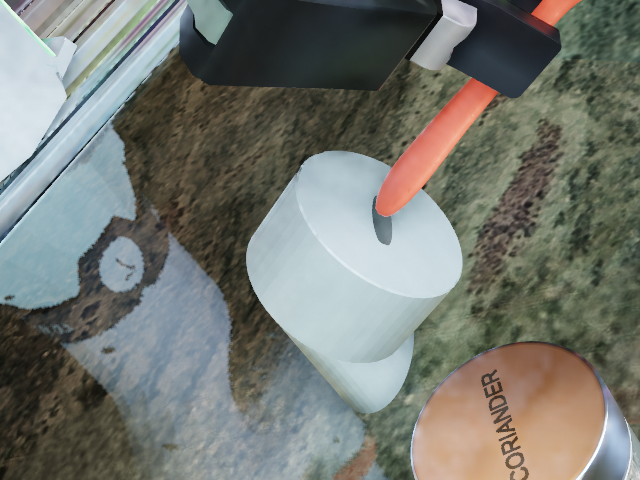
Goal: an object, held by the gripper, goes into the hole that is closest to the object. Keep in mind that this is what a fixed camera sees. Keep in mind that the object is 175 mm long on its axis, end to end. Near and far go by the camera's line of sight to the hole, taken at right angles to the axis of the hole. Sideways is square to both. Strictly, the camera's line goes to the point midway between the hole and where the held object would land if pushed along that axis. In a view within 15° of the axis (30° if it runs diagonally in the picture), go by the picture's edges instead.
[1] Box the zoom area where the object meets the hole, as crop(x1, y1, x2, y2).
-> crop(230, 10, 510, 290)
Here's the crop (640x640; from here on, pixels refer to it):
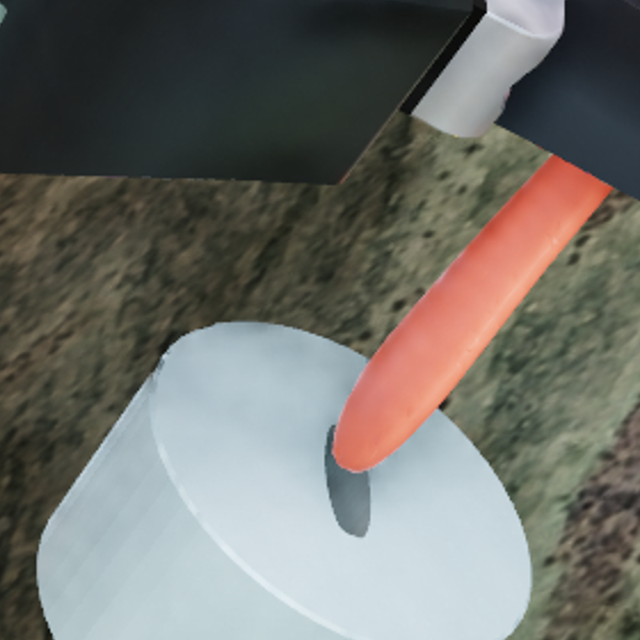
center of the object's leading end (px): (337, 455)
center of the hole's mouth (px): (347, 480)
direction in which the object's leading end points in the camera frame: [-0.52, 0.62, 0.59]
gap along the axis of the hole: 4 mm
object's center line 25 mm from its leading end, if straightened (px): (432, 332)
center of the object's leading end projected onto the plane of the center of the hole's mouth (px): (321, 475)
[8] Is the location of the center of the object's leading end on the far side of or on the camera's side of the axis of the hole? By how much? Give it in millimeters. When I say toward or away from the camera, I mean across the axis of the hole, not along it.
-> 3 mm to the camera's side
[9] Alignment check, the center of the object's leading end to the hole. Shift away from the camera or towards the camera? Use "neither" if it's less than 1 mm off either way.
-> away
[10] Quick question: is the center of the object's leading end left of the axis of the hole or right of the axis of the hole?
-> left
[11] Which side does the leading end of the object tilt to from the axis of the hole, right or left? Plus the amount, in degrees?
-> 3° left
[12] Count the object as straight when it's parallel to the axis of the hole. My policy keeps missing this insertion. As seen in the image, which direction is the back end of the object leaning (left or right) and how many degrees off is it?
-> Right, 3 degrees
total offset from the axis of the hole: 5 mm
